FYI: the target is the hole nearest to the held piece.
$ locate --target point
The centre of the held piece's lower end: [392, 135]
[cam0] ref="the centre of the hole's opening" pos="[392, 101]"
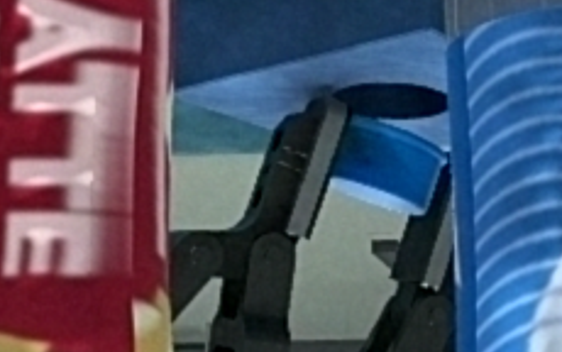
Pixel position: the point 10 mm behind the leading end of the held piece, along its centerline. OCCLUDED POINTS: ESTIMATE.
[381, 170]
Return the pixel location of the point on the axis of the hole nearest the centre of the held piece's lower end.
[392, 138]
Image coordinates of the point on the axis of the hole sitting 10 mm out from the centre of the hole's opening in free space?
[392, 137]
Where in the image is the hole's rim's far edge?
[392, 119]
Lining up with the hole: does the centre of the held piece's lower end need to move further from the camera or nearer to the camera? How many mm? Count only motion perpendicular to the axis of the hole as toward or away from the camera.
Unclear from this view: probably between 1.0 mm nearer and 9.0 mm further. A closer look or another angle would help.
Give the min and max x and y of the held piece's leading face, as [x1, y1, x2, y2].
[335, 111, 449, 158]
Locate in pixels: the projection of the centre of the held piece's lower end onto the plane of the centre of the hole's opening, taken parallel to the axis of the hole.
[392, 98]
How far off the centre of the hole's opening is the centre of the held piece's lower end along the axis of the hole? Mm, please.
10.4 mm
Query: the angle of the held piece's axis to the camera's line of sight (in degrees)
78
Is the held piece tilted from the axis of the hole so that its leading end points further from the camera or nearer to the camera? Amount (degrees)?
3 deg nearer
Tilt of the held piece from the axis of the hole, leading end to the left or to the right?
Right
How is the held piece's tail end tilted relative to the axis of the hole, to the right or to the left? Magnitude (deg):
18 deg left
